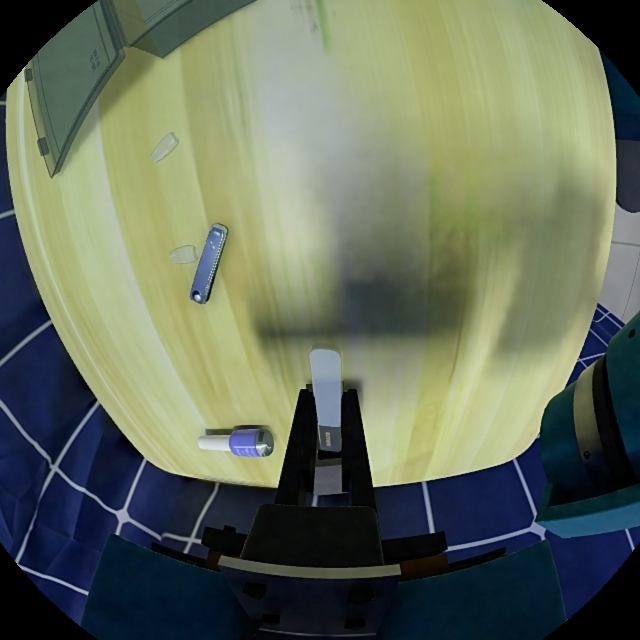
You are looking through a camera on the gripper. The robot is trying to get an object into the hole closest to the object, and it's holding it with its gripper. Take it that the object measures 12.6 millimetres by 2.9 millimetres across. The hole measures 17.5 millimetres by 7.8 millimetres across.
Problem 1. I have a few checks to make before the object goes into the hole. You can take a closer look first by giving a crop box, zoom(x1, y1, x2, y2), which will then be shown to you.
zoom(280, 390, 380, 490)
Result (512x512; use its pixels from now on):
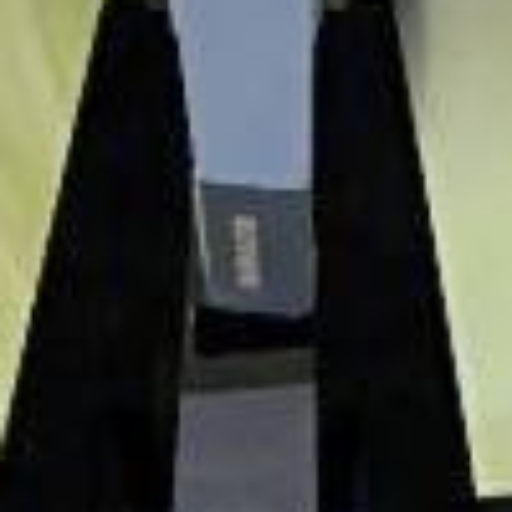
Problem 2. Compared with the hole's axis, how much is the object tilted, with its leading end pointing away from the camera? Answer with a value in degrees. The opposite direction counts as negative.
8
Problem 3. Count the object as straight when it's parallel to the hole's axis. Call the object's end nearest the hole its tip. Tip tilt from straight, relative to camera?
8° away from the camera.
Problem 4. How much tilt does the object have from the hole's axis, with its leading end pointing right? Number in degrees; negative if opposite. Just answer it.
-1
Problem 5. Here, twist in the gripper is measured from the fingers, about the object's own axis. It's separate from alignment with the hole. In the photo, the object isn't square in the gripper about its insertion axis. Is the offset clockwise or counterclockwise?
Clockwise
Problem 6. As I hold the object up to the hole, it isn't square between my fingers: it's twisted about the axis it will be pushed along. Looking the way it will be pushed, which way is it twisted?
Clockwise
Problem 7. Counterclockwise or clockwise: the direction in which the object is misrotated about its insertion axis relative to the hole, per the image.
clockwise
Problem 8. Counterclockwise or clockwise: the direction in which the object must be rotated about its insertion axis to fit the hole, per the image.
counterclockwise
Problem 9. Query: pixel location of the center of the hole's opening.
(264, 325)
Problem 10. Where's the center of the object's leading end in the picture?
(260, 303)
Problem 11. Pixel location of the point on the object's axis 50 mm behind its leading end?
(248, 79)
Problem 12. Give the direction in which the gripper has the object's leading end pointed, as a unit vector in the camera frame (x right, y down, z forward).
[0.05, 0.79, 0.61]
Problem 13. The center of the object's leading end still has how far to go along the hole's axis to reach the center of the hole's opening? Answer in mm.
5 mm
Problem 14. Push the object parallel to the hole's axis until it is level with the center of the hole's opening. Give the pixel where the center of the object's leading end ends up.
(262, 324)
